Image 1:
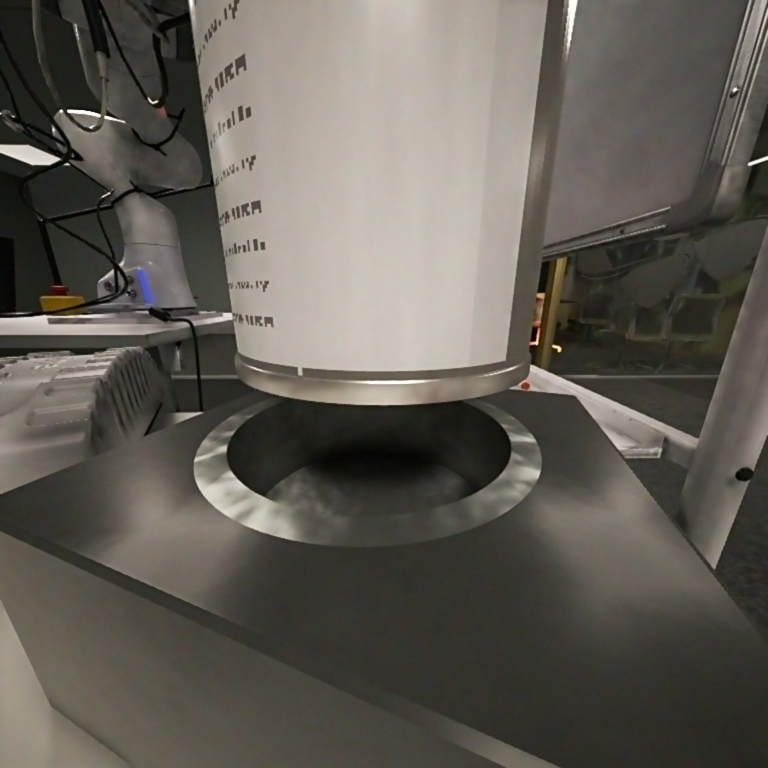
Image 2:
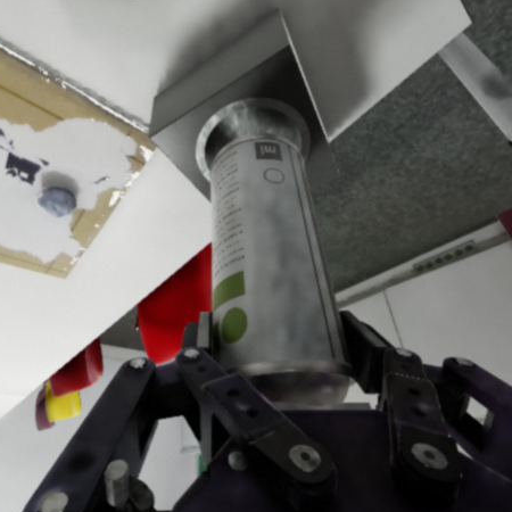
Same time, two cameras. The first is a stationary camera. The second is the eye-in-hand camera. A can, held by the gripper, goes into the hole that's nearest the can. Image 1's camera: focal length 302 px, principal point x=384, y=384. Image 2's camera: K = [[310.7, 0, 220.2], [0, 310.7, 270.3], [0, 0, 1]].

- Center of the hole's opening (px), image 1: x=371, y=425
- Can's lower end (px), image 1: x=383, y=357
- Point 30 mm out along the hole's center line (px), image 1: x=370, y=310
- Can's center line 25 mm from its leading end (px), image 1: x=382, y=247
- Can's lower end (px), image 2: x=256, y=174
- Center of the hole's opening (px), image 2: x=252, y=153
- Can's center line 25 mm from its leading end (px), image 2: x=259, y=201
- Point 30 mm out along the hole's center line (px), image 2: x=256, y=183
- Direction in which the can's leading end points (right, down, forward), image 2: [-0.02, -0.85, 0.52]
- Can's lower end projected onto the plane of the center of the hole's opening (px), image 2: x=254, y=157
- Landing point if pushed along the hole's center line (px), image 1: x=382, y=427
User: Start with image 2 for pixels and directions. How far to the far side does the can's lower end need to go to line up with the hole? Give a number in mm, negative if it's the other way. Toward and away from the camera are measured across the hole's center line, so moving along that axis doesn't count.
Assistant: -3.3
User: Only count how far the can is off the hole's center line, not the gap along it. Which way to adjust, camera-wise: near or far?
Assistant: Near.
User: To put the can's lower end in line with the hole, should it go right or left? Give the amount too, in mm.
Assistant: Left, 0.8 mm
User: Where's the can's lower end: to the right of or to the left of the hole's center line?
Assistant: Right
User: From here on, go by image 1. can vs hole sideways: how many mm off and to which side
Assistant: 3.0 mm, right
